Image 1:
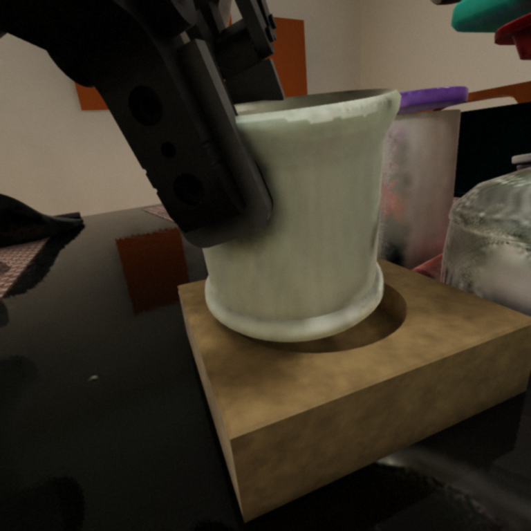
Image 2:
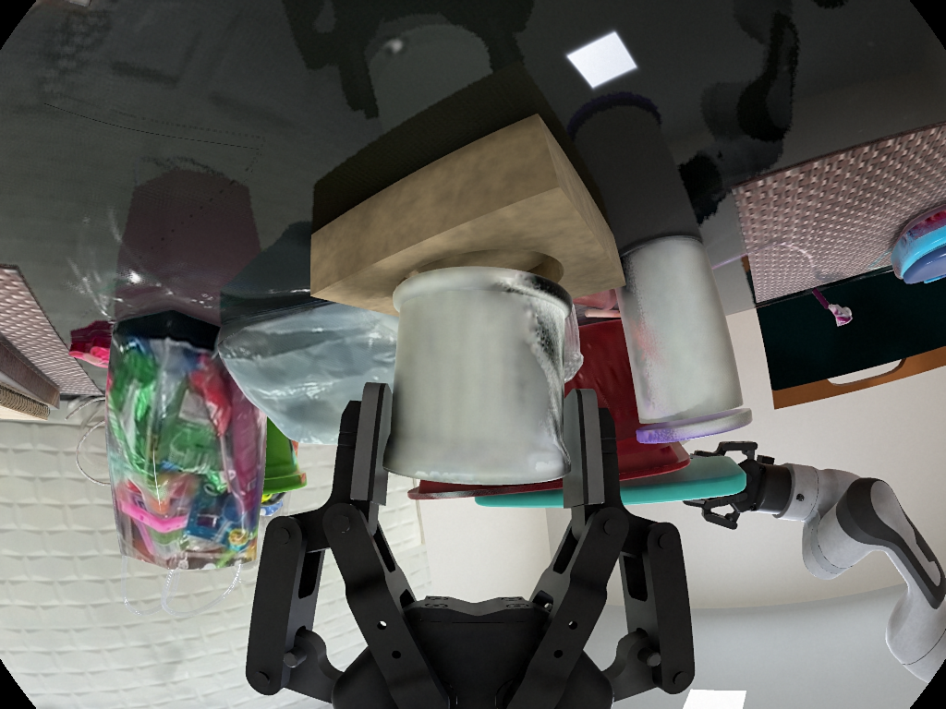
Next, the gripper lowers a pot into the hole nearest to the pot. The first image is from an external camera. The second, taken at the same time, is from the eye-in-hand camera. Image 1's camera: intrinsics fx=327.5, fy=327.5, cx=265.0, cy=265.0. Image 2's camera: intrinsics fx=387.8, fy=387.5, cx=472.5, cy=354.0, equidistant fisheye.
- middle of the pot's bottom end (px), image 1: [292, 283]
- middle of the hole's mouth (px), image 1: [313, 301]
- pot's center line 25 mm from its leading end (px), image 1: [286, 221]
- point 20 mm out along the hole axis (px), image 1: [310, 251]
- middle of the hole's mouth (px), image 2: [480, 286]
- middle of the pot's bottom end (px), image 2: [482, 298]
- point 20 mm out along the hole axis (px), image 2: [487, 336]
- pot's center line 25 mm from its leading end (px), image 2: [479, 366]
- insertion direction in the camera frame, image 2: [-0.13, -0.98, 0.17]
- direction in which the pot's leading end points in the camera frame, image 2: [0.05, -0.99, 0.16]
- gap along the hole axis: 7 mm
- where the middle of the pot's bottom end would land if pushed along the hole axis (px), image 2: [480, 279]
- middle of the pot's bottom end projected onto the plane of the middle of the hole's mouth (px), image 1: [293, 301]
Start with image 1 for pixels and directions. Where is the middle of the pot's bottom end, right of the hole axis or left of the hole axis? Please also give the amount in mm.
left, 7 mm
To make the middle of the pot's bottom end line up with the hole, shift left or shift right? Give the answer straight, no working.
right
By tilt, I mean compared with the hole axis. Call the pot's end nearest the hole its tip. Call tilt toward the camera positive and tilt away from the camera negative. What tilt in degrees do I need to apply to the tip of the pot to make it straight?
+10°
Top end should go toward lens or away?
away
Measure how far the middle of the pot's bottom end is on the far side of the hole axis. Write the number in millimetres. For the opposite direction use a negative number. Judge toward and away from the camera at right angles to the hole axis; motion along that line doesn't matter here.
1
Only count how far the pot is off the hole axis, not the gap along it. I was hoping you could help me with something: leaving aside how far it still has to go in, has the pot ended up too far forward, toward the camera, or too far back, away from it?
back
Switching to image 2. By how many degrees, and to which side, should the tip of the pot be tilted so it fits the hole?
10° to the left
